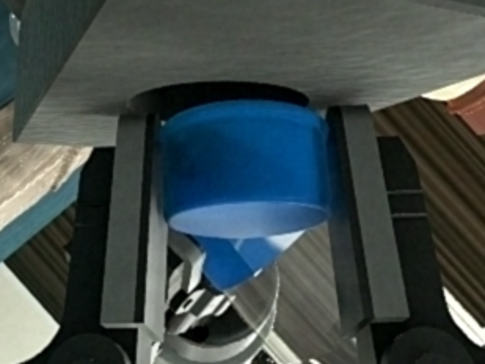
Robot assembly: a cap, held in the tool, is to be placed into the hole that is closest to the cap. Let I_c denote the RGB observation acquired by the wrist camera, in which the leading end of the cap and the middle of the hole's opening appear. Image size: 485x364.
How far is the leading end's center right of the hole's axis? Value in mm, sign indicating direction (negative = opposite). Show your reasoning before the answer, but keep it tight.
Leading end at [243, 132], hole at [218, 106]
Gap along the axis ≈ 4.8 mm
Pushed straight in, it lands at [242, 107]
Its miss has a component of 24.2 px right
Scale that way ≈ 5.17 px/mm
Offset = 24.2 / 5.17 = 4.7 mm
Final answer: 4.7
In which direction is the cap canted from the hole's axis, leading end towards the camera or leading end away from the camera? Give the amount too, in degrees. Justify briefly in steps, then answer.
If it were straight, the cap would be seen about 79° from end-on
It's seen about 67° from end-on
Its rear end leans 79 - 67 = 12° towards the camera, so its leading end points away from the camera
Final answer: 12° away
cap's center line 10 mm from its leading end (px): [245, 181]
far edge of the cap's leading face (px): [242, 161]
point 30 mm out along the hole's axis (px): [222, 268]
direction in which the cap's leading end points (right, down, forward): [-0.01, -0.90, 0.43]
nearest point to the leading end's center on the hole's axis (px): [219, 130]
